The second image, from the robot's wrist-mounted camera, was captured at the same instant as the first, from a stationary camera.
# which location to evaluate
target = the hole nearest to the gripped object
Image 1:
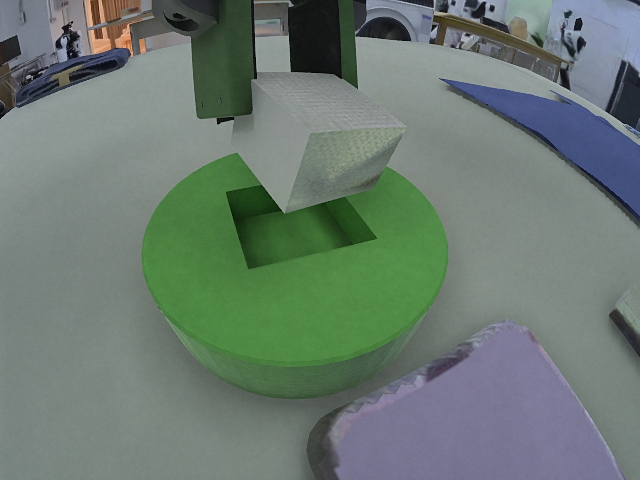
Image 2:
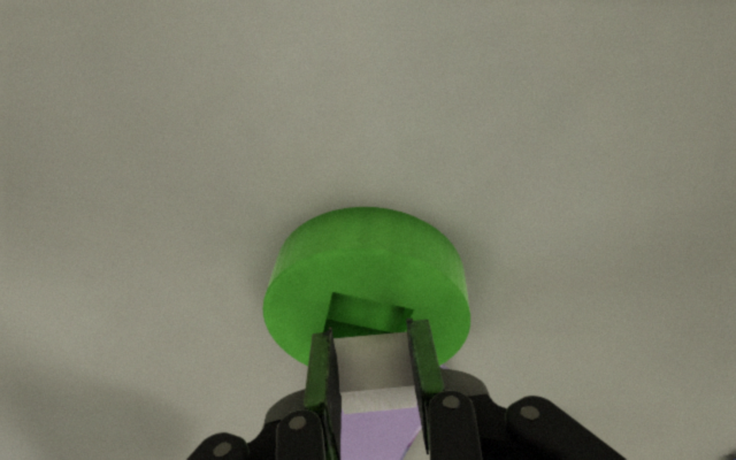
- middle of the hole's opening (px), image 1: (294, 212)
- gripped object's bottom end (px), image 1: (302, 164)
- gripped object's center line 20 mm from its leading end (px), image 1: (326, 98)
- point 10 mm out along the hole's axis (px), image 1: (294, 183)
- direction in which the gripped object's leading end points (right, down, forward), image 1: [-0.30, 0.61, 0.74]
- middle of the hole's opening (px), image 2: (365, 325)
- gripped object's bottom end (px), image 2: (373, 349)
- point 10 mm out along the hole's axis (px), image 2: (363, 345)
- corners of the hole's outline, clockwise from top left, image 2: (333, 291), (416, 310), (394, 355), (318, 339)
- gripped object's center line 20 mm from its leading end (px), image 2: (377, 399)
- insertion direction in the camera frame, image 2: [0.06, -0.64, 0.77]
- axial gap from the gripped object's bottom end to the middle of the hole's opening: 13.3 mm
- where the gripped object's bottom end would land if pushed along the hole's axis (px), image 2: (374, 322)
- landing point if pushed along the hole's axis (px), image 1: (302, 204)

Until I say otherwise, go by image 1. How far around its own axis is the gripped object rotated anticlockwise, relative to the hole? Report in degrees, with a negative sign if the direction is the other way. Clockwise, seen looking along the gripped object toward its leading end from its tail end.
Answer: 16

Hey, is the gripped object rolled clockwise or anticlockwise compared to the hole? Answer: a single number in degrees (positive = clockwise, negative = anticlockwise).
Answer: -16

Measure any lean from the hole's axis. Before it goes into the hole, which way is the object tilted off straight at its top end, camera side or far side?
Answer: Camera side

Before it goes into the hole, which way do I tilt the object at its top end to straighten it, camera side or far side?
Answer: Far side

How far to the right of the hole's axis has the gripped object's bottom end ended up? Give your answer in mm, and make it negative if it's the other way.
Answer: 2.2

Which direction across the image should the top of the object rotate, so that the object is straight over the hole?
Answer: Left

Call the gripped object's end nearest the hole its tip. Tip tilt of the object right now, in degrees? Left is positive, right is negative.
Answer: +14°

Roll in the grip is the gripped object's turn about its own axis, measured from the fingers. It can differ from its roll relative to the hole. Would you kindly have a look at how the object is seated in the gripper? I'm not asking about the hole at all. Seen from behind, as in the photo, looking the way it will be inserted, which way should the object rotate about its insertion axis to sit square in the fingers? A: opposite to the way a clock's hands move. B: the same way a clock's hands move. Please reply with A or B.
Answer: A

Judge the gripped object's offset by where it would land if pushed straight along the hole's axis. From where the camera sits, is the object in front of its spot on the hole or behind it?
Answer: behind

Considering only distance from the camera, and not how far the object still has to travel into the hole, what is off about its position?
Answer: It is too far from the camera

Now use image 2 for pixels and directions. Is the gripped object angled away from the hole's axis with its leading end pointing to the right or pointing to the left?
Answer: left

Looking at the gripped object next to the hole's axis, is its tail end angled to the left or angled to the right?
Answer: right
